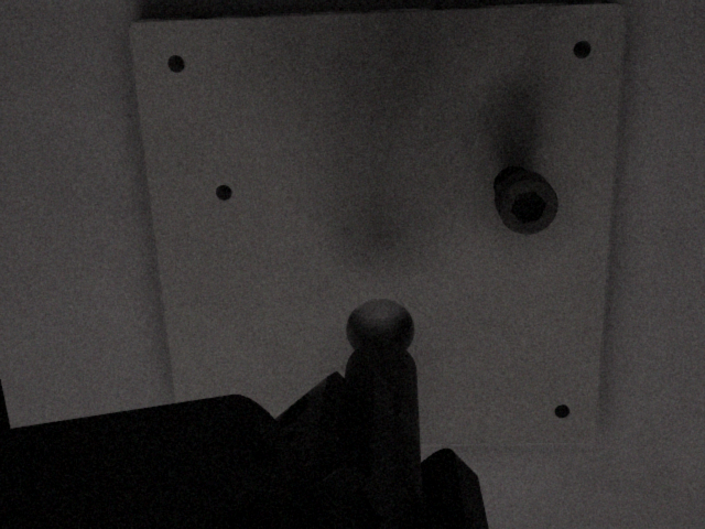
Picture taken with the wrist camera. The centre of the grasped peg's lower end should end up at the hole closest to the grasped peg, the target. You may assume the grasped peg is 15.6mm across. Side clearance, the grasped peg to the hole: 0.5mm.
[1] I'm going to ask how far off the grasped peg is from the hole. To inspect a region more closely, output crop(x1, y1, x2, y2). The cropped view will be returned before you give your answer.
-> crop(300, 240, 480, 420)
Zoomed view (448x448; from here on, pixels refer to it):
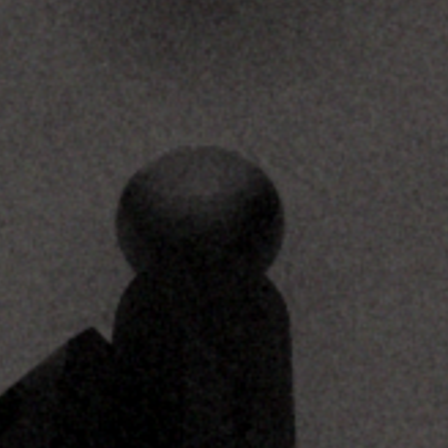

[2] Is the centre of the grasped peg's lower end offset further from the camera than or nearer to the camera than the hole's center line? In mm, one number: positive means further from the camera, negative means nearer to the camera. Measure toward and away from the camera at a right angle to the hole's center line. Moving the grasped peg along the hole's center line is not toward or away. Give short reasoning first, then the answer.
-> Leading end at [202, 328], hole at [200, 224]
Gap along the axis ≈ 25.6 mm
Pushed straight in, it lands at [203, 209]
Its miss has a component of 14.7 px nearer to the camera
Scale that way ≈ 9.18 px/mm
Offset = 14.7 / 9.18 = 1.6 mm
Final answer: -1.6
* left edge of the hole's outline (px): [115, 222]
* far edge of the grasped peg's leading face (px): [201, 406]
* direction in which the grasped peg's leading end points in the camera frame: [0.05, -0.35, 0.93]
